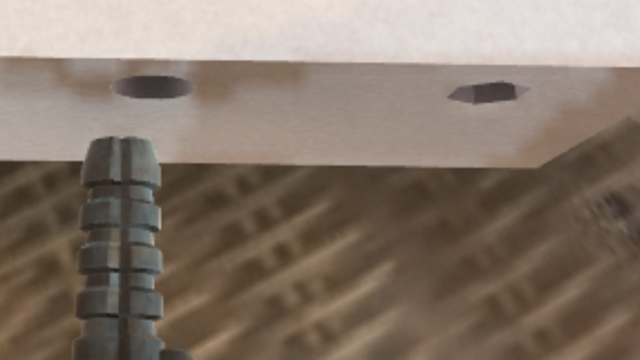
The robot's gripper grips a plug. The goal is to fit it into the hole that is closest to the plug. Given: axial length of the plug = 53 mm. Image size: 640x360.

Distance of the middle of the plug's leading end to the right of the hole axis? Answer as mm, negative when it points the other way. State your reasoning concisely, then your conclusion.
Leading end at (121, 141), hole at (152, 87)
Gap along the axis ≈ 7.2 mm
Pushed straight in, it lands at (122, 80)
Its miss has a component of 30.3 px to the left
Scale that way ≈ 8.49 px/mm
Offset = 30.3 / 8.49 = 3.6 mm
=> -3.6
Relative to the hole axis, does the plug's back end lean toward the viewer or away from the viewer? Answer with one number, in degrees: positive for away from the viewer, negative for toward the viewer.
-1
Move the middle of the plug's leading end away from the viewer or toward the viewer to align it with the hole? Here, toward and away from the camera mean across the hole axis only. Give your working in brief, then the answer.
Leading end at (121, 141), hole at (152, 87)
Gap along the axis ≈ 7.2 mm
Pushed straight in, it lands at (122, 80)
Its miss has a component of 7.0 px toward the viewer
Scale that way ≈ 2.41 px/mm
Offset = 7.0 / 2.41 = 2.9 mm
=> away
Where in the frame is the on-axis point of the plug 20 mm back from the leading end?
(118, 327)
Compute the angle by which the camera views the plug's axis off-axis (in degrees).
76 degrees
